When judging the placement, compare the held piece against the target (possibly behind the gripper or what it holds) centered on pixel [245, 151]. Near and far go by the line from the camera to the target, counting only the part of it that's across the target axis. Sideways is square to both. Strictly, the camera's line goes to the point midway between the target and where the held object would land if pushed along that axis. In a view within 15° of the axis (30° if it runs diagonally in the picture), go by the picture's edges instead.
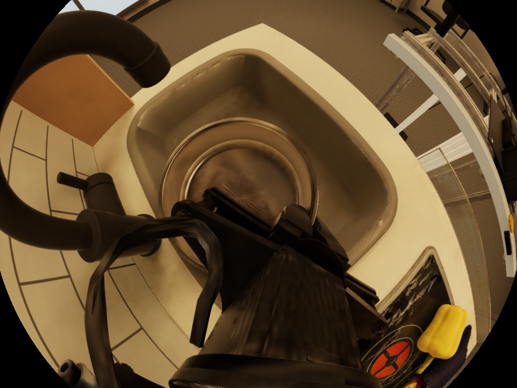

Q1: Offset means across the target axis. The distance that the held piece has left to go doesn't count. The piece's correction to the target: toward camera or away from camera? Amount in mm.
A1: Away from camera, 33 mm.

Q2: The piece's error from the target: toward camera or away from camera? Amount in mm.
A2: Toward camera, 33 mm.

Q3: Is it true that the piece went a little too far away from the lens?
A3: No

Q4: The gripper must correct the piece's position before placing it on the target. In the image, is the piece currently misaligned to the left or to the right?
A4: To the left

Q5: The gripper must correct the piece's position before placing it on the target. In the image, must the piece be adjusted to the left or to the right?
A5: To the right
